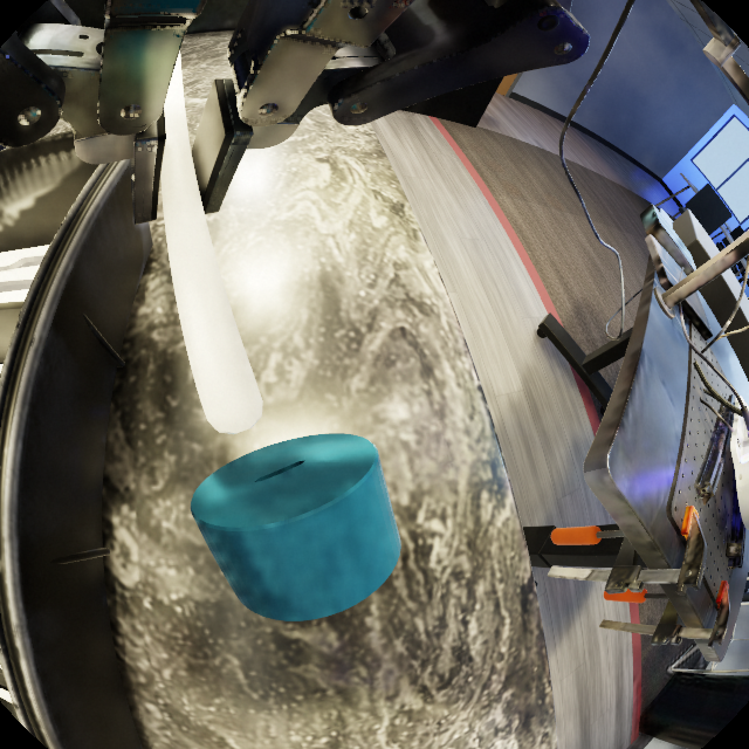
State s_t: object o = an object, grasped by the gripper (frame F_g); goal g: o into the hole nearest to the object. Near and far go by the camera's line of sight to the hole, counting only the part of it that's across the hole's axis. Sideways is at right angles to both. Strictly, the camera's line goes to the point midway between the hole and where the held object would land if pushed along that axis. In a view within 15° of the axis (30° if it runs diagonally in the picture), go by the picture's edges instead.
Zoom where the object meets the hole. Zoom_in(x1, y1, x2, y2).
zoom_in(110, 200, 530, 620)
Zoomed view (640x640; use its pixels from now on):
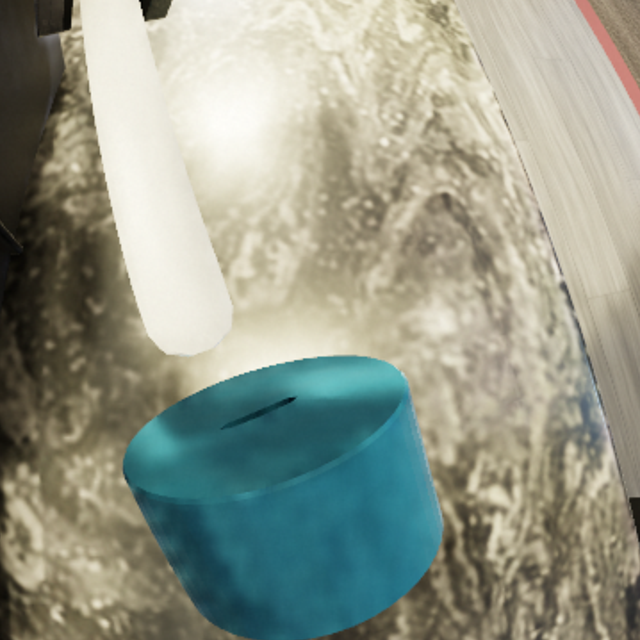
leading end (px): (203, 351)
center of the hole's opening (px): (260, 413)
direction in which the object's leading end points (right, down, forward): [0.37, 0.93, -0.02]
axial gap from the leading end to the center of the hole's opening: 14.1 mm
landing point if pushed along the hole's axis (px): (236, 442)
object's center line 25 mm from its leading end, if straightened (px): (152, 170)
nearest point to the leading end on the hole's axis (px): (232, 329)

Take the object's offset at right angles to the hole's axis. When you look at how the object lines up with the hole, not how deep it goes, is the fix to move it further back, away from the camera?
Yes

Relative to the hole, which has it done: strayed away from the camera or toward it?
toward

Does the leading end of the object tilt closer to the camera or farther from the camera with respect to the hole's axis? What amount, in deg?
14 degrees closer

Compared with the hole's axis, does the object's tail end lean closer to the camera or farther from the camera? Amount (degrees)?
14 degrees farther

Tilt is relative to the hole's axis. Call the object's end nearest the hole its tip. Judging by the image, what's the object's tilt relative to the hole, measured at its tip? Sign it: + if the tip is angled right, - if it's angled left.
4°

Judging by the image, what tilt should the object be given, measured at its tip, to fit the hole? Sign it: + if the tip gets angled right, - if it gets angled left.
-4°
